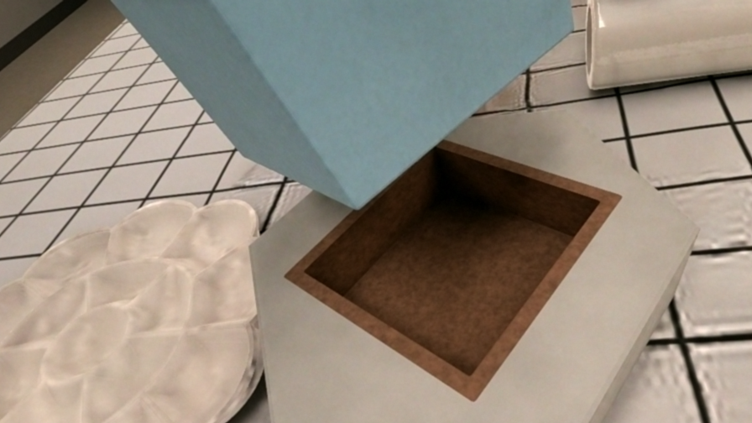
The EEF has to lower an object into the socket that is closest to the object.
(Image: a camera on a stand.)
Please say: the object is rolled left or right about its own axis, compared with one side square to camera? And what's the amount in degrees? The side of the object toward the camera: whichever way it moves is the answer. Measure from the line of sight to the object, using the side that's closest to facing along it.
right, 27.0°
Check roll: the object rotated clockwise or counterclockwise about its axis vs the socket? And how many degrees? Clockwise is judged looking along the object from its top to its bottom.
clockwise, 6.4°
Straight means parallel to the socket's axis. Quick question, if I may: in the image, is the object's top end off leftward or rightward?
It is off 7.0° leftward.
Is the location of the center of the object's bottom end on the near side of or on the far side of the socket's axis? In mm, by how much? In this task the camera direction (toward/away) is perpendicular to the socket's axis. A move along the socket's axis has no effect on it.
far side, 14 mm
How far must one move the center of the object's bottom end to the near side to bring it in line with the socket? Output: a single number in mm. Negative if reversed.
14
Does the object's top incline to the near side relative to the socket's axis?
no
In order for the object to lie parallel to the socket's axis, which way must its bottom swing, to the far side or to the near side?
far side
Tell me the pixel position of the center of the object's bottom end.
[392, 101]
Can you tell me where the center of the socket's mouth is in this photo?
[448, 237]
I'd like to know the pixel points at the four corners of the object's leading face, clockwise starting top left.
[244, 158], [410, 40], [576, 30], [358, 213]
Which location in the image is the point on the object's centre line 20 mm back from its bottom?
[351, 20]
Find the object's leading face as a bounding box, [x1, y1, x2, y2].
[244, 30, 576, 213]
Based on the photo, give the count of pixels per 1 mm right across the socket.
2.9
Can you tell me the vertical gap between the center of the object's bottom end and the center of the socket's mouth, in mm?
42 mm
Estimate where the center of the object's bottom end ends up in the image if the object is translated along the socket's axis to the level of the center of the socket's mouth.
[433, 213]
